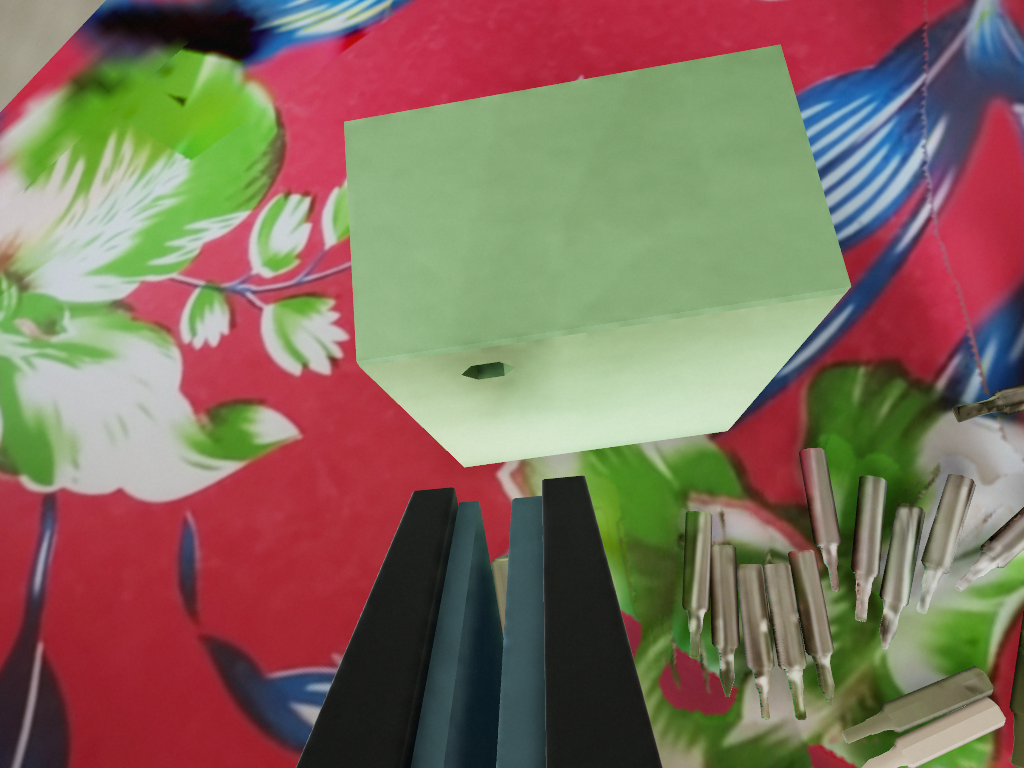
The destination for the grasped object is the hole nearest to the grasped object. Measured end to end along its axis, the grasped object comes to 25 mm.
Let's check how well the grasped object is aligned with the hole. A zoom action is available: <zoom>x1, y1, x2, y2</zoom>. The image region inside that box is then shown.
<zoom>310, 310, 650, 650</zoom>
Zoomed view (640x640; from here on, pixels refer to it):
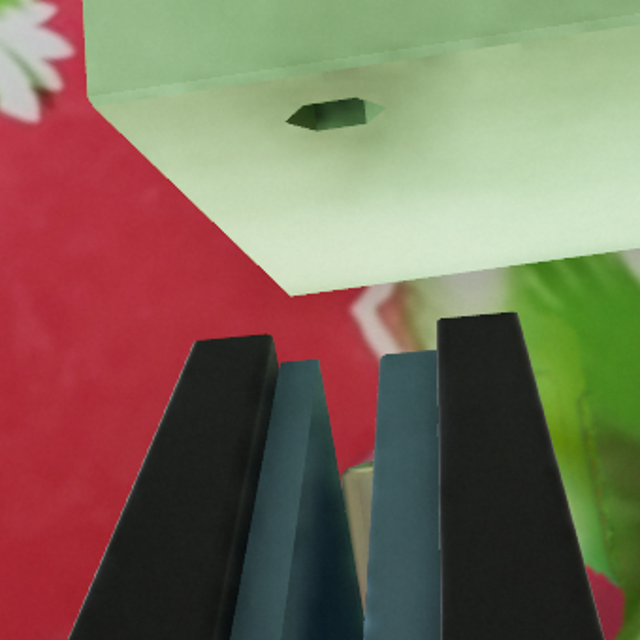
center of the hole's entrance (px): (335, 114)
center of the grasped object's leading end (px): (378, 465)
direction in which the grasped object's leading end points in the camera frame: [-0.14, -0.99, 0.06]
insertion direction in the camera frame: [-0.12, -0.95, 0.30]
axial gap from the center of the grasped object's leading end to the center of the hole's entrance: 0.0209 m
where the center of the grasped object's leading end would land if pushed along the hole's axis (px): (341, 136)
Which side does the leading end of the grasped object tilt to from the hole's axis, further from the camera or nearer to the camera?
nearer
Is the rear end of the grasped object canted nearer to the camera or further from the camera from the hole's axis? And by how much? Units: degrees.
14° further
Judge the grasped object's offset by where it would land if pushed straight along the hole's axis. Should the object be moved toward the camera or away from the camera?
toward the camera
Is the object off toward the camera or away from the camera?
away from the camera
